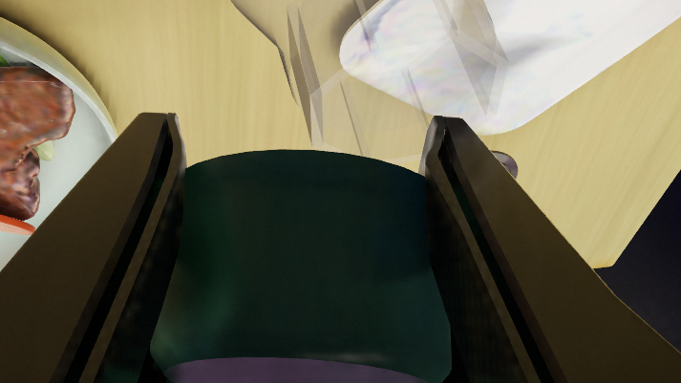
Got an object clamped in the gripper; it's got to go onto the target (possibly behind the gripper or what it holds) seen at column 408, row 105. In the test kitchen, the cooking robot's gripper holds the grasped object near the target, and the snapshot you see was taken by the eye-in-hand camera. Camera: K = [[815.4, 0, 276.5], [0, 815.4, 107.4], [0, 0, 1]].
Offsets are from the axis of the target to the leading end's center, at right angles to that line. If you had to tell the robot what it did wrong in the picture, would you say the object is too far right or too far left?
I'd say it's too far left.
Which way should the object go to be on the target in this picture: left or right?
right
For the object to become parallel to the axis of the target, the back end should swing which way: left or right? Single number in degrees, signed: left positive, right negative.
-16
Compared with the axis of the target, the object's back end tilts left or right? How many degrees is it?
left, 16 degrees
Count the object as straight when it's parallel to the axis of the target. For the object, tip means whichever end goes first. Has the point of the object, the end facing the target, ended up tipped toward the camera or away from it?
Toward the camera
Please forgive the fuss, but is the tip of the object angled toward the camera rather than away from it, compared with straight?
Yes
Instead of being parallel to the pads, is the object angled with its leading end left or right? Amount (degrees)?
right, 1 degree
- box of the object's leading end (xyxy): [162, 149, 451, 254]
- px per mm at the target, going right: 8.5
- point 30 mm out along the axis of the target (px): [494, 342]
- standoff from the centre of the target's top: 10.4 mm
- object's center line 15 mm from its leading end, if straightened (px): [335, 335]
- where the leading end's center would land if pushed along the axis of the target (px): [289, 138]
